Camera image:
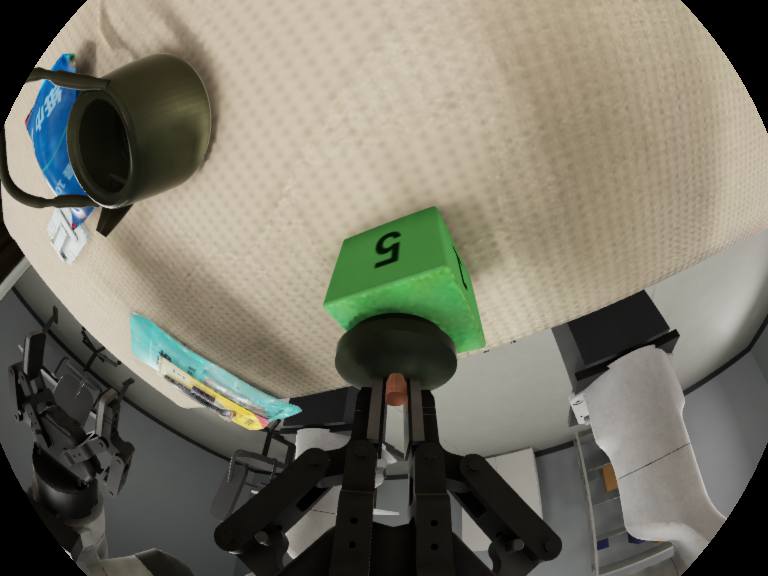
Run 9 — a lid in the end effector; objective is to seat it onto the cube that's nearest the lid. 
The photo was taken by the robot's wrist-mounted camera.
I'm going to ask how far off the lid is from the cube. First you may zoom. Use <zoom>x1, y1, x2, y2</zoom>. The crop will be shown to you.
<zoom>240, 160, 580, 500</zoom>
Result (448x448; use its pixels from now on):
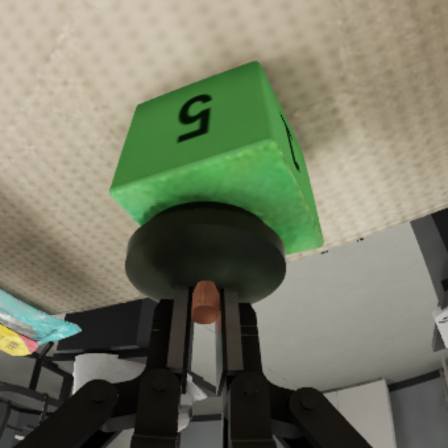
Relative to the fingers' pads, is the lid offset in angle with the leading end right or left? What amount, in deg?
0°
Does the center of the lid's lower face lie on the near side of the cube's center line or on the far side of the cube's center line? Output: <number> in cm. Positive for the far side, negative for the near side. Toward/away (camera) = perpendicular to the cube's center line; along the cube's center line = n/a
1.3
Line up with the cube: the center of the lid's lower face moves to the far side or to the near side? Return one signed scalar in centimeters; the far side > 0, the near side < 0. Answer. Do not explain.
-1.3
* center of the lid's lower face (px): (206, 246)
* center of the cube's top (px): (224, 224)
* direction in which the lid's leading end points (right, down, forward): [0.05, -0.66, 0.75]
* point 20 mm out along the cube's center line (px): (223, 264)
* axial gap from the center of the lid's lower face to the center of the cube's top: 0.2 cm
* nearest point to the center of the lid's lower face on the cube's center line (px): (224, 227)
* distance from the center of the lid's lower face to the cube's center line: 1.5 cm
